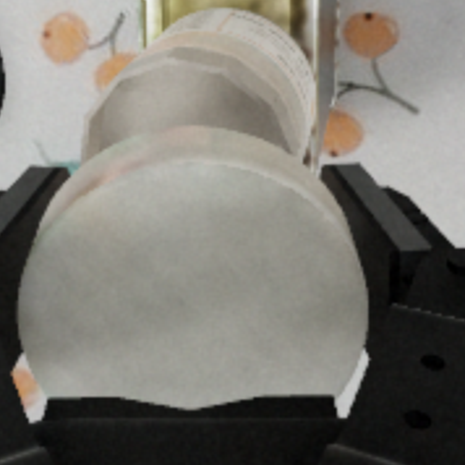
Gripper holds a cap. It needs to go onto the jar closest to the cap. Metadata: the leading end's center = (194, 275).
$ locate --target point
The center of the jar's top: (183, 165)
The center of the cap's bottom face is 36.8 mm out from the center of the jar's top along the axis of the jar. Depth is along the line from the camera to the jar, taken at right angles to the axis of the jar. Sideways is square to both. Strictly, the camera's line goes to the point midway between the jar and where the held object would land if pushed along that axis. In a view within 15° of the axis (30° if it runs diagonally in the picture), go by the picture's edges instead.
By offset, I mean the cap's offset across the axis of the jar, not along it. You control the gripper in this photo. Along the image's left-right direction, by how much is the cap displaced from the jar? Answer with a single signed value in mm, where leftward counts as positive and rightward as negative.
-12 mm
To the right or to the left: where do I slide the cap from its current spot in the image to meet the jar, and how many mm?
To the left, 12 mm
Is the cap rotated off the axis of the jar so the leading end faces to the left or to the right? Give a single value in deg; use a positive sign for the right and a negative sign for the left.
-12.7
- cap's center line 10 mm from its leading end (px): (193, 313)
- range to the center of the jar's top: 17.1 cm
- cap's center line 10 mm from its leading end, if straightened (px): (178, 310)
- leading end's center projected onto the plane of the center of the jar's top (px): (235, 181)
